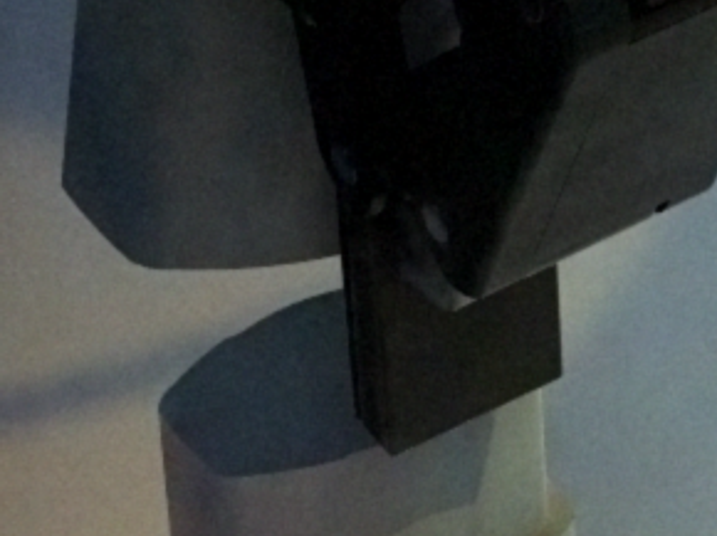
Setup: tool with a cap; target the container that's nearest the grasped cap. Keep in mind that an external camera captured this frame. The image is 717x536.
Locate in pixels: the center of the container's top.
(351, 369)
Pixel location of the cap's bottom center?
(287, 170)
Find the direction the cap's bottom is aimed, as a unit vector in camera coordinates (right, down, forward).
[-0.14, 0.78, 0.61]
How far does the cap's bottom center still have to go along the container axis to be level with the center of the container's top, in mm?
28 mm
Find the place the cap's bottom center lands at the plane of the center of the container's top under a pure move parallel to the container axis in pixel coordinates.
(302, 375)
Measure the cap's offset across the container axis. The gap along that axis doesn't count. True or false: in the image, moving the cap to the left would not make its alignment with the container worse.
False
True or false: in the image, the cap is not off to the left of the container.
False
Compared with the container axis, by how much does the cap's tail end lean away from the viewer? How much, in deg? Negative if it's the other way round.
+3
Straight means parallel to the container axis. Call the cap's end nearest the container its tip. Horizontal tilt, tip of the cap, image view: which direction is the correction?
Right
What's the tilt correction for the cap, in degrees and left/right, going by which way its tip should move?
8° right
